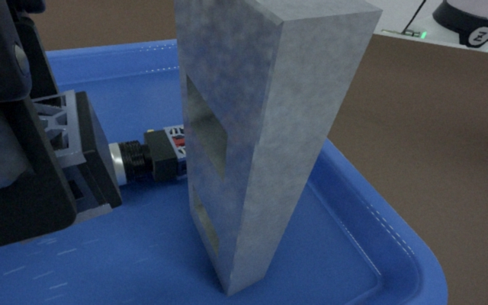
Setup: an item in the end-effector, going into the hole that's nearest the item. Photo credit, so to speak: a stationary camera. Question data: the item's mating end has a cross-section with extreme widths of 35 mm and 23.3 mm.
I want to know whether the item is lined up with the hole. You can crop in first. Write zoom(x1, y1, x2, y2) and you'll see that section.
zoom(30, 0, 300, 270)
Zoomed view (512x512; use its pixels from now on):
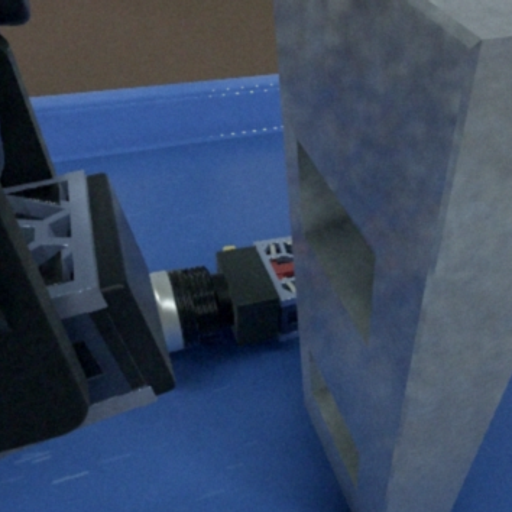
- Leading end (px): [140, 274]
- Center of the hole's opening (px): [331, 241]
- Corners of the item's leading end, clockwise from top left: [105, 169], [148, 267], [178, 390], [126, 283]
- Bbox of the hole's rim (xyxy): [296, 137, 375, 348]
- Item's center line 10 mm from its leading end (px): [72, 293]
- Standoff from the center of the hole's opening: 33.1 mm
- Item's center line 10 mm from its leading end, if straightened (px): [71, 291]
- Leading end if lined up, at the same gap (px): [145, 289]
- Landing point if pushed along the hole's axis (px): [329, 227]
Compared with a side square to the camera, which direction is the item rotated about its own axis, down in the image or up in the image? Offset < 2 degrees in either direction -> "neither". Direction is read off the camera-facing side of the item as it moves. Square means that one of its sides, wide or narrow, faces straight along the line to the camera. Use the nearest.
Down
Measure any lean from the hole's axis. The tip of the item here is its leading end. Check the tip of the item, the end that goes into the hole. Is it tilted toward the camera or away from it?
Toward the camera
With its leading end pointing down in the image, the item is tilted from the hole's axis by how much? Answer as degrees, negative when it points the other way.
-2
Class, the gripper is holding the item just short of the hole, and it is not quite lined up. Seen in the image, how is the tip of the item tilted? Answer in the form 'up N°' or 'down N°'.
up 2°
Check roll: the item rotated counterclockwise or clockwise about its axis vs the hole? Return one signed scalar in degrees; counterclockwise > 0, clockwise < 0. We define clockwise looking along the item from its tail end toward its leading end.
8
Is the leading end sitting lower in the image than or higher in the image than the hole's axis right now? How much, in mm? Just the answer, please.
2.7 mm higher
